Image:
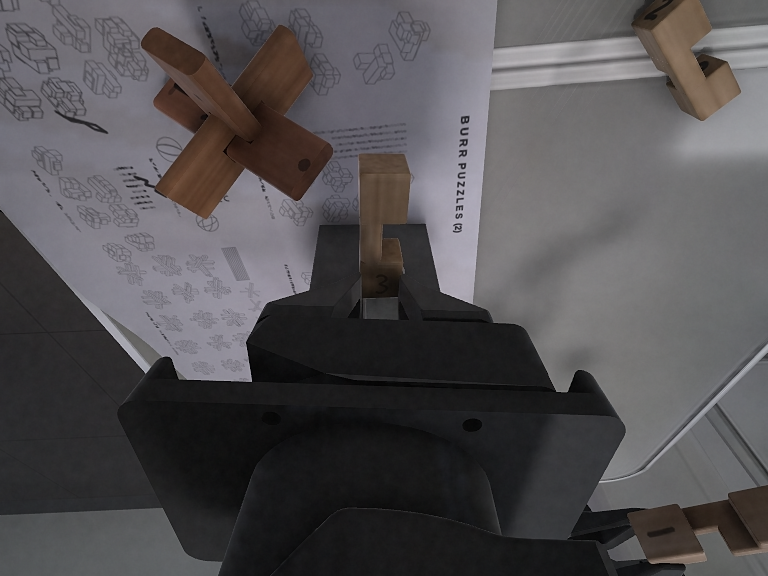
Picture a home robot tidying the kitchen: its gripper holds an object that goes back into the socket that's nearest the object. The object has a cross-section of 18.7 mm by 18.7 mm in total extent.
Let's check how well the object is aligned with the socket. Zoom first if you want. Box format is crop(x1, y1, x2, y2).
crop(200, 160, 470, 430)
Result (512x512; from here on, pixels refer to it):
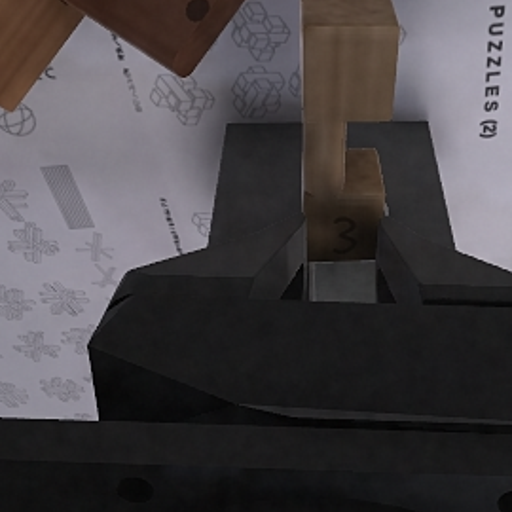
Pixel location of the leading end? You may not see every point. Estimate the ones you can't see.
(339, 237)
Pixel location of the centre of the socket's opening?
(353, 290)
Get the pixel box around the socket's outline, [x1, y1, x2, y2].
[313, 261, 397, 322]
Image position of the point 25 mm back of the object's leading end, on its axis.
(342, 158)
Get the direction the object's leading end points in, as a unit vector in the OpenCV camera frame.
[-0.04, 0.74, 0.67]
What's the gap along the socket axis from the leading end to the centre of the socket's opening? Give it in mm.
14.7 mm
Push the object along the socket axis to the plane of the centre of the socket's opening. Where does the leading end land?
(339, 278)
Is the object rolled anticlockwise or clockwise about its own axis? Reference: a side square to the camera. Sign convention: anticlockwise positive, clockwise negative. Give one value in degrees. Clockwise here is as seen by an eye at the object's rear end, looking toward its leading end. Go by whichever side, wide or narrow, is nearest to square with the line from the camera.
6
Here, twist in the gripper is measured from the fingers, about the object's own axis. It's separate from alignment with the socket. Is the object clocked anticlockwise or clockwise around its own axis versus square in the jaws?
Anticlockwise
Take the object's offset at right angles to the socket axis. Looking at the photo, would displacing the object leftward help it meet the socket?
No
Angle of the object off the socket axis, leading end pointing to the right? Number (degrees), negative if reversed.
-1
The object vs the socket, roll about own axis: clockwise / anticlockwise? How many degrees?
2° anticlockwise
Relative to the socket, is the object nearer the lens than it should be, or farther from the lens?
Farther
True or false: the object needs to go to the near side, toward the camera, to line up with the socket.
True
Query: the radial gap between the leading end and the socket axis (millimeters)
6.0
